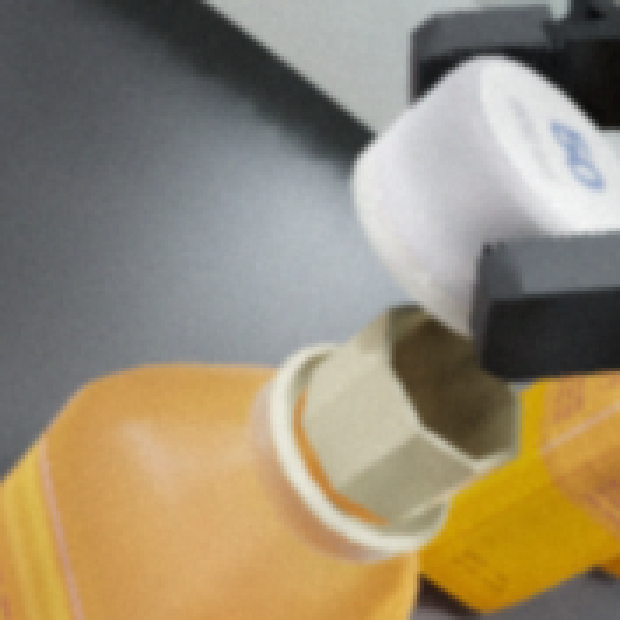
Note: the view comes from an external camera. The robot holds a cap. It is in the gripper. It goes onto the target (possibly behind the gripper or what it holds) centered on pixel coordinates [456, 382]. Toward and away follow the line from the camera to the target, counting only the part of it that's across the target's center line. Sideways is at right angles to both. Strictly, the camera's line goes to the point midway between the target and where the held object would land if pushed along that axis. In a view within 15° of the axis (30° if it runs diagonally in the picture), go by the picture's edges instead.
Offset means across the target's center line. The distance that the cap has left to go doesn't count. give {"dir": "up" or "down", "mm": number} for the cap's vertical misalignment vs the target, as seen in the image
{"dir": "up", "mm": 15.8}
